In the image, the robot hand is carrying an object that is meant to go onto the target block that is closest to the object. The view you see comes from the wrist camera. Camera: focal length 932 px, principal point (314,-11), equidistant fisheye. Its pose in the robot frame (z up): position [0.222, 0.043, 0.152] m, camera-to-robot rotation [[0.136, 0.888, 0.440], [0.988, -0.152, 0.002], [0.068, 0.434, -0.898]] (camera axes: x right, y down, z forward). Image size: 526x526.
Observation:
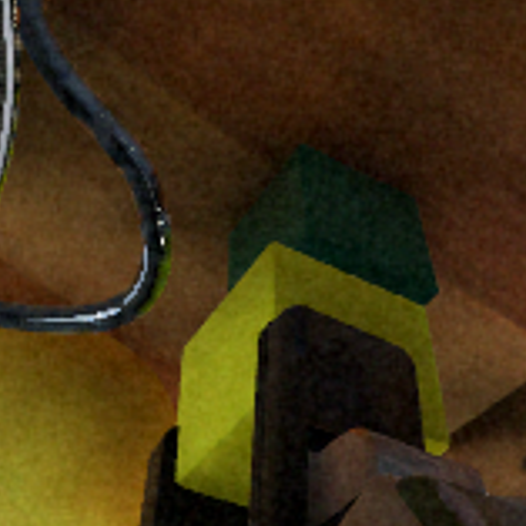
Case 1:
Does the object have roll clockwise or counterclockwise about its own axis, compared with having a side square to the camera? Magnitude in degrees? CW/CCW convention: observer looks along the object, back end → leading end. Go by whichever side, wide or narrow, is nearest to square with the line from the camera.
Clockwise, 34°
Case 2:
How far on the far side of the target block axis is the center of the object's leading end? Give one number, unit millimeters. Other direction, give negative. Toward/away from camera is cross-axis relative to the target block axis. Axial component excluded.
-14.3
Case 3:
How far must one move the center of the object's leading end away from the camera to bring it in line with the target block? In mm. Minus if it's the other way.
14.3
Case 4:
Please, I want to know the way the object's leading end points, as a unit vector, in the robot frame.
[0.01, 0.03, -1.00]
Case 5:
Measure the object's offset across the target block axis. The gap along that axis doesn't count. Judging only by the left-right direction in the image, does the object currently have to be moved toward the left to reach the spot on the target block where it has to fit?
No
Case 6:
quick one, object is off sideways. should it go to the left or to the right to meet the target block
to the right
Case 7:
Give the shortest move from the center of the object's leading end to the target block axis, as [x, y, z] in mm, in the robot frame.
[14.6, 4.6, 0.0]
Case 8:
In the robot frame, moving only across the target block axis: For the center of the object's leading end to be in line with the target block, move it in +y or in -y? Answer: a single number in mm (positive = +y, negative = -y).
4.6
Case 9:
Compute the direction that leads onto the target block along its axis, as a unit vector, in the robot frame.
[0.00, 0.00, -1.00]
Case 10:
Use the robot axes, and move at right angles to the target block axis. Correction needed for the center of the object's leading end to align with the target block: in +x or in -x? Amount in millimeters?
+x, 14.6 mm
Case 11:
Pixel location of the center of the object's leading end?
(302,328)
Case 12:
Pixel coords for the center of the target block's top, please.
(333,315)
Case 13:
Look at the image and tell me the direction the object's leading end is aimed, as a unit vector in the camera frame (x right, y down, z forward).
[-0.04, -0.43, 0.90]
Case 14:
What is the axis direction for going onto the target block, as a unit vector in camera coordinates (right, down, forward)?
[-0.07, -0.43, 0.90]
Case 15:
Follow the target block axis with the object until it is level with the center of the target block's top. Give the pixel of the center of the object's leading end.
(297,263)
